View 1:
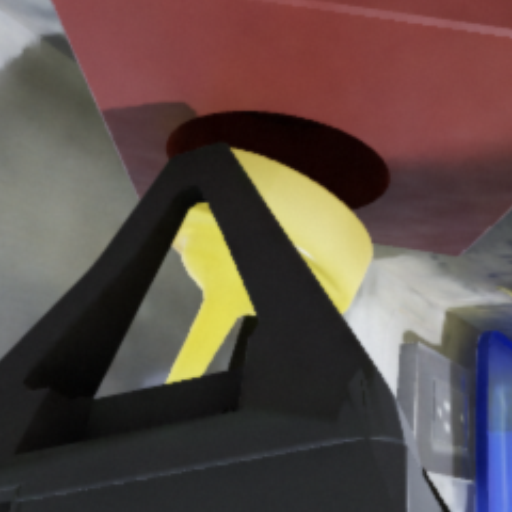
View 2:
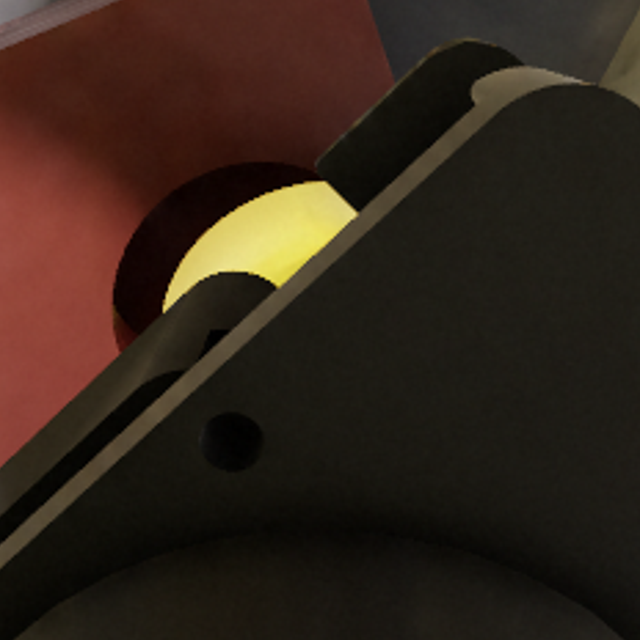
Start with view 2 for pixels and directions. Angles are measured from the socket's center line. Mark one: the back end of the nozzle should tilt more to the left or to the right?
left

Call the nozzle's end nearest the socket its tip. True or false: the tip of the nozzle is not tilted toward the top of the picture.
False

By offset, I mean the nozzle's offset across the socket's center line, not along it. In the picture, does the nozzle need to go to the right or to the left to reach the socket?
It needs to go to the left.

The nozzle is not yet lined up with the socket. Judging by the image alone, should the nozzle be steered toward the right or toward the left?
Toward the left

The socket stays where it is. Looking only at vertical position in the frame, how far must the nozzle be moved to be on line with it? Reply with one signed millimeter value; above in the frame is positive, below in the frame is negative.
-3.4 mm

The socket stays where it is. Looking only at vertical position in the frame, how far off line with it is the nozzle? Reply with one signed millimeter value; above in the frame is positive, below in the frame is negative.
+3.4 mm
